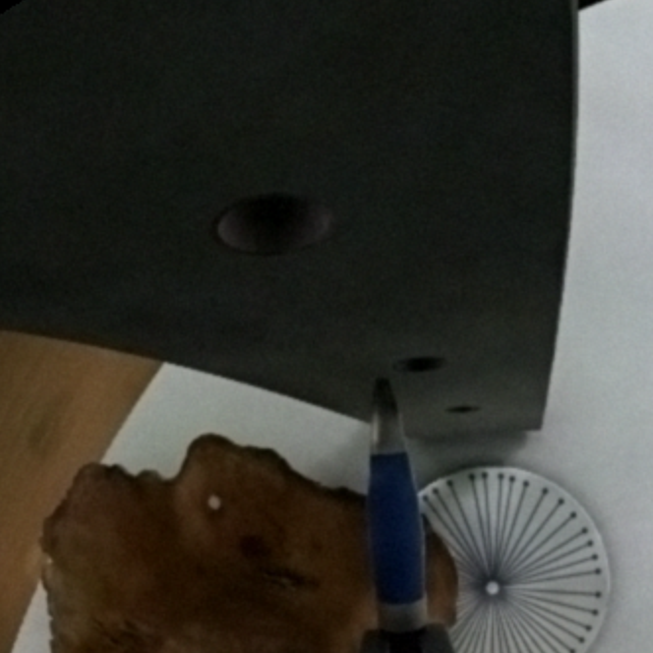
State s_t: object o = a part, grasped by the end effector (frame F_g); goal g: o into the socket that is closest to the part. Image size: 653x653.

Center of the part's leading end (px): [382, 378]
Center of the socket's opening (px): [421, 364]
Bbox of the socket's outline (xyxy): [396, 357, 446, 371]
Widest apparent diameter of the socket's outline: 50 px
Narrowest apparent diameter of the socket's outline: 13 px
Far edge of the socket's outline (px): [421, 371]
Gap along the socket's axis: 1 mm
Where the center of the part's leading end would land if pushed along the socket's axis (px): [381, 372]
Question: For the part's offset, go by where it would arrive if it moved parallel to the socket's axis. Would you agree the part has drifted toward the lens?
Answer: No
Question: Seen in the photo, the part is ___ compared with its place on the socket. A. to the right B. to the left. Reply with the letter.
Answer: B
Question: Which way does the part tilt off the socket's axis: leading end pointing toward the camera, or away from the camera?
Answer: Toward
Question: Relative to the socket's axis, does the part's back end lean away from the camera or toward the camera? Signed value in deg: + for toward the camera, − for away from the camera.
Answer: -7
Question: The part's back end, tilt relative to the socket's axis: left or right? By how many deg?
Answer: 0 deg
